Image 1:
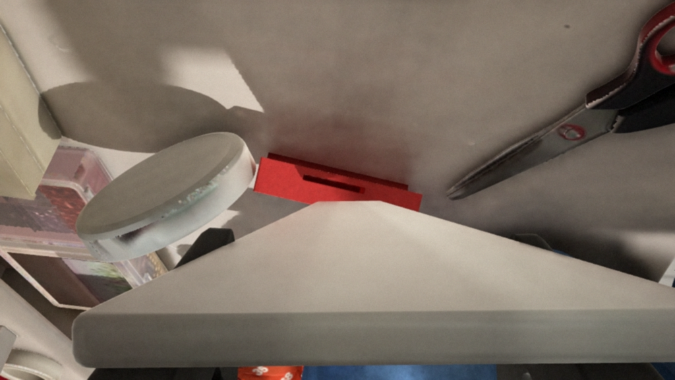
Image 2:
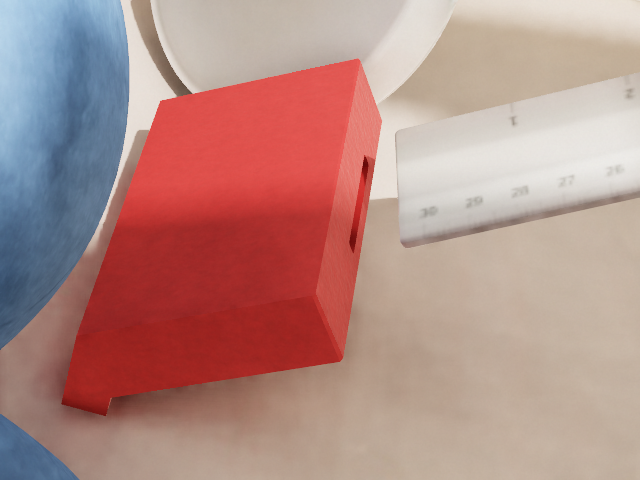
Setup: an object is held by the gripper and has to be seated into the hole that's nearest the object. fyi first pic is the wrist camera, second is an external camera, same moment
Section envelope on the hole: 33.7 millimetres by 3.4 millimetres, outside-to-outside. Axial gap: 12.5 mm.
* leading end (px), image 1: (349, 203)
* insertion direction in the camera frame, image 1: [-0.05, -0.01, 1.00]
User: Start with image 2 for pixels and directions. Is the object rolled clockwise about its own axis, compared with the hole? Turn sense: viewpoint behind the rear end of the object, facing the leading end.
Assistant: no
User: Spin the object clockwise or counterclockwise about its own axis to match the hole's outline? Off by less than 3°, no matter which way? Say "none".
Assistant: clockwise
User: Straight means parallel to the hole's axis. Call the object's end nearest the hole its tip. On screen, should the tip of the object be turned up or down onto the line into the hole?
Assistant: up
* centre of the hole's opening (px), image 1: (334, 183)
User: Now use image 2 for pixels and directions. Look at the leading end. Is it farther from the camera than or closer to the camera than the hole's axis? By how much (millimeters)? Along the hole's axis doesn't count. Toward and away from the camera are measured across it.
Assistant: closer, 12.3 mm
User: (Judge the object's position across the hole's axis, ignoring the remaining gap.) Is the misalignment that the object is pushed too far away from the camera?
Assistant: No
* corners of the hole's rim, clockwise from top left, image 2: (364, 153), (368, 164), (353, 255), (348, 243)
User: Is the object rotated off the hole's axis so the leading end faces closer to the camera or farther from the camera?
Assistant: closer
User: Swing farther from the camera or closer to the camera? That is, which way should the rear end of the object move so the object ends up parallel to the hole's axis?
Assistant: closer
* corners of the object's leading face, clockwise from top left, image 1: (316, 201), (381, 200), (381, 205), (316, 206)
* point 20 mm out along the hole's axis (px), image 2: (443, 186)
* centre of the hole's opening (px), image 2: (359, 202)
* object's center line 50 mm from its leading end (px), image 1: (350, 206)
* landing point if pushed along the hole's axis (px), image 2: (343, 199)
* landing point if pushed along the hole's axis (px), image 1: (347, 203)
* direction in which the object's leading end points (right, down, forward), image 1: [0.01, 0.00, 1.00]
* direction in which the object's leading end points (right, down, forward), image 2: [-0.95, 0.21, 0.25]
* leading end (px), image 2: (397, 188)
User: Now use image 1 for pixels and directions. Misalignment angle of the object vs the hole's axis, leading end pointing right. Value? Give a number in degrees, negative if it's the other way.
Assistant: +3.4
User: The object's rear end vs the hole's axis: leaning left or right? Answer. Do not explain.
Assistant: left
